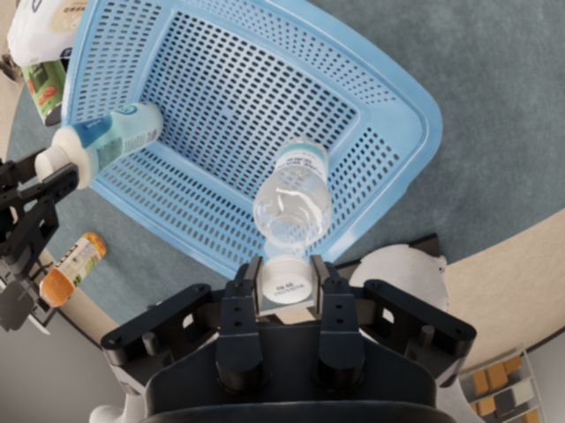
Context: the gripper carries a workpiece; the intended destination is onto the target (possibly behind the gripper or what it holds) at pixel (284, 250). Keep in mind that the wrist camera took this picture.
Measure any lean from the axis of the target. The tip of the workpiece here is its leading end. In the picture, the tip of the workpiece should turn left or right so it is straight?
right

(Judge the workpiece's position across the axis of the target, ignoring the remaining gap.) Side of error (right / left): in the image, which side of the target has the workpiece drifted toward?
Right

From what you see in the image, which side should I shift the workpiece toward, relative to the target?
The left

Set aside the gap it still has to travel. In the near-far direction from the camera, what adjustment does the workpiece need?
Move it nearer the camera.

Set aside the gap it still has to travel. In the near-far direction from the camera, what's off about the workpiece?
It's too far from the camera.

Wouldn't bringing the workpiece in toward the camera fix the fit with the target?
Yes
